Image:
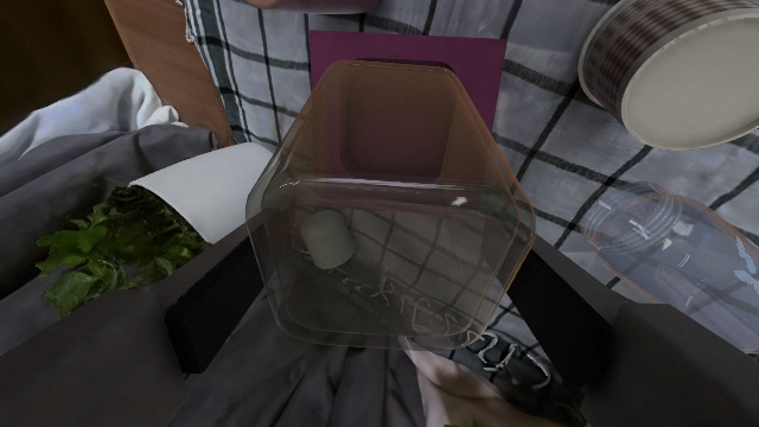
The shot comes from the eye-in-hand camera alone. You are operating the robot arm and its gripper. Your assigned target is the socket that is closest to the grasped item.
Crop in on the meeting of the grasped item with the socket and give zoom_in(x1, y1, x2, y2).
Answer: zoom_in(260, 0, 640, 380)
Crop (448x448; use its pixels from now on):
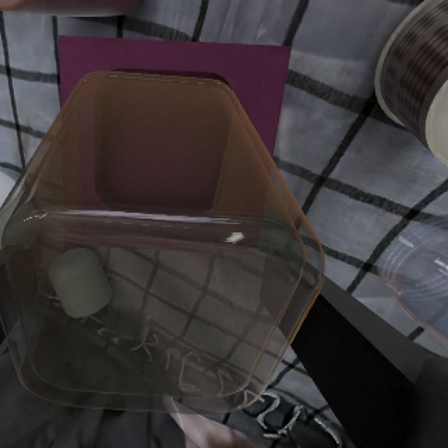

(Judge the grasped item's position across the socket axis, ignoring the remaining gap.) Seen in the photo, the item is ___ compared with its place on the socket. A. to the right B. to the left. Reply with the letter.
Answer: B

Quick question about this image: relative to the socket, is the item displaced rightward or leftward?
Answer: It's displaced leftward.

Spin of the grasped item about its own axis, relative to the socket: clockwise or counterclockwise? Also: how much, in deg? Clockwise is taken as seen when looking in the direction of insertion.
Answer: clockwise, 1°

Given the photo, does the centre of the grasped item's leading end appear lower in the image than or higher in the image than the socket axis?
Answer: lower

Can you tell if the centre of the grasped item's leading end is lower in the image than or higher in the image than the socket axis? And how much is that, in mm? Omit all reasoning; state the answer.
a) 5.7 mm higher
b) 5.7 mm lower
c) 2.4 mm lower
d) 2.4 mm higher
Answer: b

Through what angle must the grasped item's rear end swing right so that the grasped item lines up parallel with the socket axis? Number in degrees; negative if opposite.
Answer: 1

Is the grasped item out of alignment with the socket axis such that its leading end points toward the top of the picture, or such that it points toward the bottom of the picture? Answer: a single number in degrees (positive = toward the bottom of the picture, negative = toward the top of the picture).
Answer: -19

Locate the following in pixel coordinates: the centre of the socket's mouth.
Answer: [161, 145]

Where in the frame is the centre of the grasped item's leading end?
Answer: [150, 160]

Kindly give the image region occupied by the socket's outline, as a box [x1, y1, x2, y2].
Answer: [94, 66, 237, 215]

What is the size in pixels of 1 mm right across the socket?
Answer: 1.9

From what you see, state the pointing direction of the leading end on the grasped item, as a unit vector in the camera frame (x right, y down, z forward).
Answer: [0.03, -0.61, 0.79]

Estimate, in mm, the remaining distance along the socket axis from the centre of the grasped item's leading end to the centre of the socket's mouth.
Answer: Unclear from nearly end-on: roughly 21 to 40 mm. A look from the side would help.

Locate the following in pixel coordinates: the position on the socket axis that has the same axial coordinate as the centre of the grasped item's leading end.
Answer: [164, 146]

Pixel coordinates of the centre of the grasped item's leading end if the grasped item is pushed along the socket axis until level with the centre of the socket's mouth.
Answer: [150, 157]
